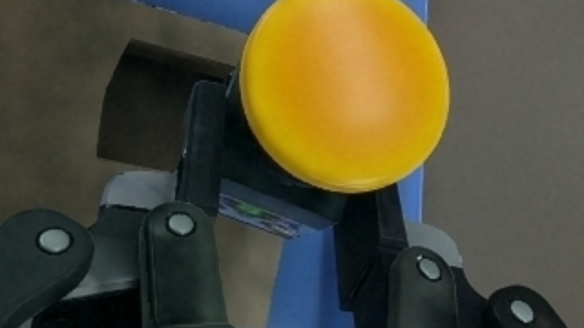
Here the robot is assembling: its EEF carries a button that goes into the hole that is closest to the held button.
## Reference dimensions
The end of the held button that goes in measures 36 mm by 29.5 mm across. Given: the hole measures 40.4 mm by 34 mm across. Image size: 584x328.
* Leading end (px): [253, 167]
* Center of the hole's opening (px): [176, 111]
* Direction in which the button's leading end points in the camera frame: [-0.35, 0.39, 0.85]
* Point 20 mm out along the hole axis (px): [193, 105]
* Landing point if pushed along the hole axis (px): [225, 167]
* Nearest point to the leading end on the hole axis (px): [199, 103]
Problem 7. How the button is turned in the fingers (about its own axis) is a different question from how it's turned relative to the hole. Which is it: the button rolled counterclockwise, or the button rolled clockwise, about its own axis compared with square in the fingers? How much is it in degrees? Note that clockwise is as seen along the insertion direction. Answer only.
Clockwise, 10°
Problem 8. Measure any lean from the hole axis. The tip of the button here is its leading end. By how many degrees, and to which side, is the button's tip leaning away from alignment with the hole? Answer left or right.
5 degrees, right
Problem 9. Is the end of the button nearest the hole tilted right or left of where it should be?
right
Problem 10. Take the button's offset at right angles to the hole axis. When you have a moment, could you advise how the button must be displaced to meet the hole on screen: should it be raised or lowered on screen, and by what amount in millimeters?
Raised, 16 mm
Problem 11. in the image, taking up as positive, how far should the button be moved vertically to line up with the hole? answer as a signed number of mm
+16 mm
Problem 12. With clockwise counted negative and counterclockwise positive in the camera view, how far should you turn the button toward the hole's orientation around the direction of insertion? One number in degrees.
+10°
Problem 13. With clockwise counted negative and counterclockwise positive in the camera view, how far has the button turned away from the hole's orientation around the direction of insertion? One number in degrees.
-10°
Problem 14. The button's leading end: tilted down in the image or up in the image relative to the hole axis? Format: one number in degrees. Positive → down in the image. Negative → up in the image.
+11
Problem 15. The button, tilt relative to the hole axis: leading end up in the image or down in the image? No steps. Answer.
Down
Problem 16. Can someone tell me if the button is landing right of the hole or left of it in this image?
It's landing right of it.
